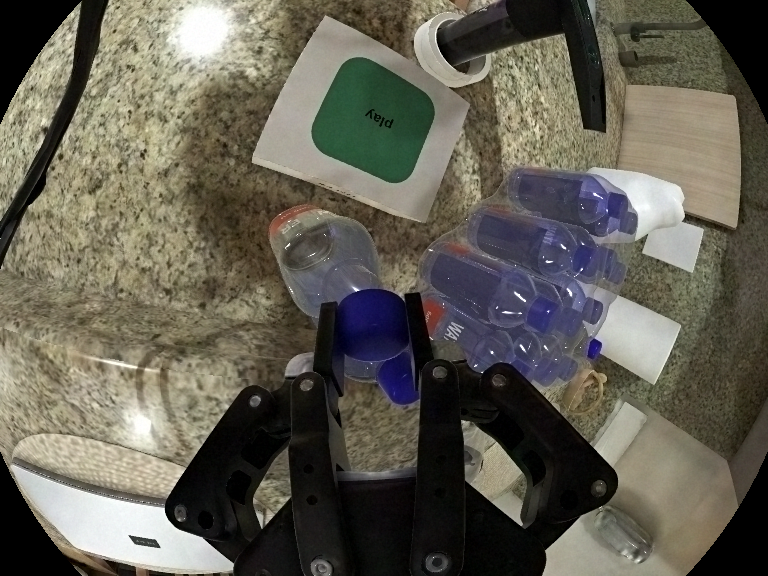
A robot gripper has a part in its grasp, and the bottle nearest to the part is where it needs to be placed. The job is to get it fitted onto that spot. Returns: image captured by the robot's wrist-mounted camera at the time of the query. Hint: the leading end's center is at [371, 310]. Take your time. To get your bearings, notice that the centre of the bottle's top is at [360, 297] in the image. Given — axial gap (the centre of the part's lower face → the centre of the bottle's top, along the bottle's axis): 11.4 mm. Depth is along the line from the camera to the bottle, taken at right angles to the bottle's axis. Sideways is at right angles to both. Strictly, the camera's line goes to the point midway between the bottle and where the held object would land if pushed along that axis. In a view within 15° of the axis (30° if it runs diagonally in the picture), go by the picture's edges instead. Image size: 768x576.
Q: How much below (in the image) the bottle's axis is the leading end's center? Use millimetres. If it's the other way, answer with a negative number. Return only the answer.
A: +0.8
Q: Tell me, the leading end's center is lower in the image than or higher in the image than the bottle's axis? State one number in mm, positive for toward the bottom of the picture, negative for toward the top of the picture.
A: +0.8
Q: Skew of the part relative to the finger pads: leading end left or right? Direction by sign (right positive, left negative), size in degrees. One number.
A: 0
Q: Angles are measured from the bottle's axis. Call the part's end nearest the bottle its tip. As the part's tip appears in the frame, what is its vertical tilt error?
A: Tip tilted up
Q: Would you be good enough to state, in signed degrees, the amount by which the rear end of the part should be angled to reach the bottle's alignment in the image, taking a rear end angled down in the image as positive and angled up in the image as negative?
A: -32°
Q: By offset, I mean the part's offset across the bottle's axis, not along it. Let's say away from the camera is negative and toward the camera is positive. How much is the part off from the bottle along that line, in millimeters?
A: -2.0 mm
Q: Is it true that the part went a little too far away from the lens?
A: Yes
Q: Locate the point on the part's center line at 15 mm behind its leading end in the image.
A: [373, 339]
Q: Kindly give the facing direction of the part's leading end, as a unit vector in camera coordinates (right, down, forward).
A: [-0.08, -0.75, 0.65]
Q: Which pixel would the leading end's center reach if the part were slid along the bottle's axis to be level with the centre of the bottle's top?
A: [362, 301]
